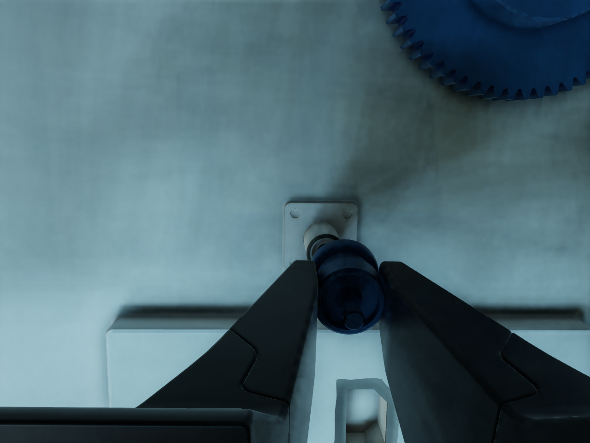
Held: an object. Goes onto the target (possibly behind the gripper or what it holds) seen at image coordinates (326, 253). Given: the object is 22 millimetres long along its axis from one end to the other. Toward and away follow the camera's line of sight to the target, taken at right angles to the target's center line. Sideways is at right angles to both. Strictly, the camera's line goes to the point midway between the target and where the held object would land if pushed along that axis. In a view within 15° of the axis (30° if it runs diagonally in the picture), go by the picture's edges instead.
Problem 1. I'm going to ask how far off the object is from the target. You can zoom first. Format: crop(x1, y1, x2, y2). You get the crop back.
crop(270, 200, 420, 350)
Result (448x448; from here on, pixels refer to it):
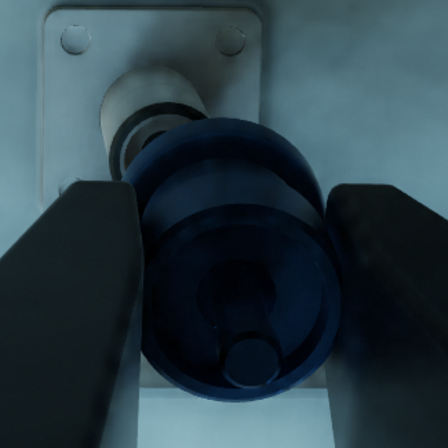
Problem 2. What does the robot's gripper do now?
Swing the object's back end 4° right and 6° to the near side, pivoting on its leading end. Shift the object 1.9 mm left and 4.3 mm to the near side. Then push it straight on.
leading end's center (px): (217, 213)
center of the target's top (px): (168, 160)
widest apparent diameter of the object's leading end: 209 px
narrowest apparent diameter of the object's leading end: 192 px
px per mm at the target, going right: 14.0
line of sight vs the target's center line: 15°
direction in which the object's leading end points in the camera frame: [-0.01, -0.30, 0.95]
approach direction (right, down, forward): [-0.03, -0.18, 0.98]
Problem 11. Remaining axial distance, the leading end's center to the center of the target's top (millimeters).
Unclear from nearly end-on: about 0 to 13 mm. A look from the side would settle it.
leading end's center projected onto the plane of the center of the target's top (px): (213, 205)
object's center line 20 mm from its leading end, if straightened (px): (257, 305)
